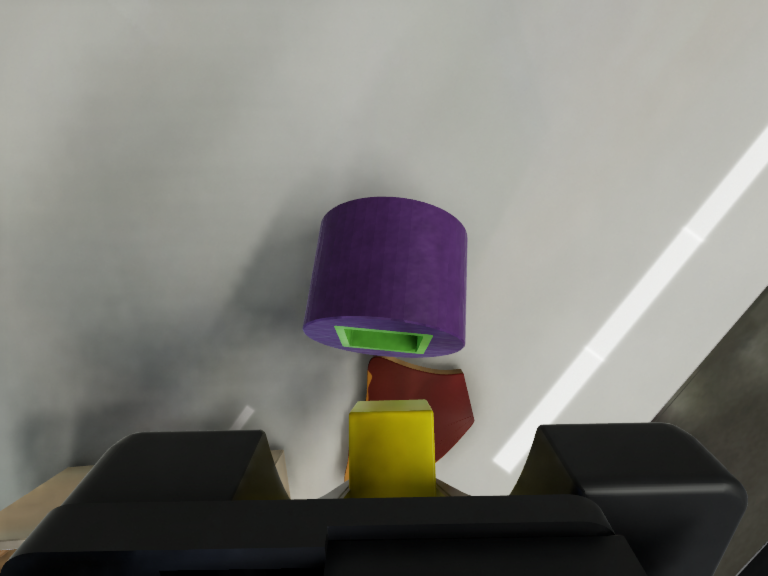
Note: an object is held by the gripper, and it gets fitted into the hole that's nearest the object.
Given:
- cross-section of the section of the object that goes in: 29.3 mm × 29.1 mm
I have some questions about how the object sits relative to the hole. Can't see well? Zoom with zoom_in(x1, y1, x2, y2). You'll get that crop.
zoom_in(290, 310, 550, 570)
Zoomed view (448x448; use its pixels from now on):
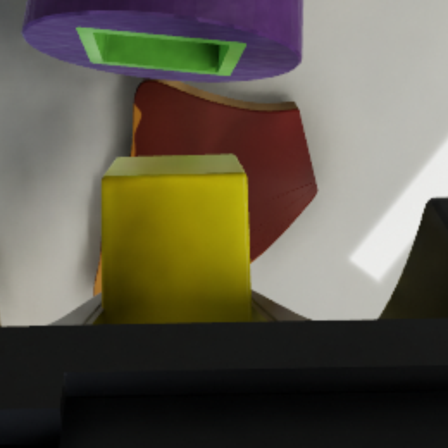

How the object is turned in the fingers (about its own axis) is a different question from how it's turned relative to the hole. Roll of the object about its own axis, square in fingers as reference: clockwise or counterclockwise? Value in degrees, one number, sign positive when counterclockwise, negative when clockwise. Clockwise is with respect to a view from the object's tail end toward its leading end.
2

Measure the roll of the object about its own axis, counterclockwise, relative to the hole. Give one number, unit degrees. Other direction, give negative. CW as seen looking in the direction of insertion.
2

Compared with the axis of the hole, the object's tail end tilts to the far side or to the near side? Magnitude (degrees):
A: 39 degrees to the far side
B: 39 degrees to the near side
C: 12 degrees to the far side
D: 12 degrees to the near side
C

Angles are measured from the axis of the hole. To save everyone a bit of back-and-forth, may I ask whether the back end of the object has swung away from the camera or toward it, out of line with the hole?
Away

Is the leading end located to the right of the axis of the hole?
yes

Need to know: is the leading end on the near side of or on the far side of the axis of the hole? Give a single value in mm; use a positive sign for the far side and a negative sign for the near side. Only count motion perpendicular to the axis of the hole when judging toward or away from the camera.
-5.1
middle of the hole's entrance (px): [160, 54]
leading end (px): [174, 163]
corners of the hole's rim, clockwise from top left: [92, 32], [230, 45], [218, 72], [102, 61]
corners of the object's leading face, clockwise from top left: [115, 156], [235, 153], [247, 172], [100, 176]
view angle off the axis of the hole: 77 degrees
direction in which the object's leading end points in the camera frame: [-0.03, -0.99, 0.16]

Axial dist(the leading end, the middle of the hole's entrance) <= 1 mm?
no
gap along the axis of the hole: 25.2 mm
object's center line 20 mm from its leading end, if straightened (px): [166, 263]
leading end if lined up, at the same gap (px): [150, 163]
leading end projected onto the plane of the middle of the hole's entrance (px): [184, 51]
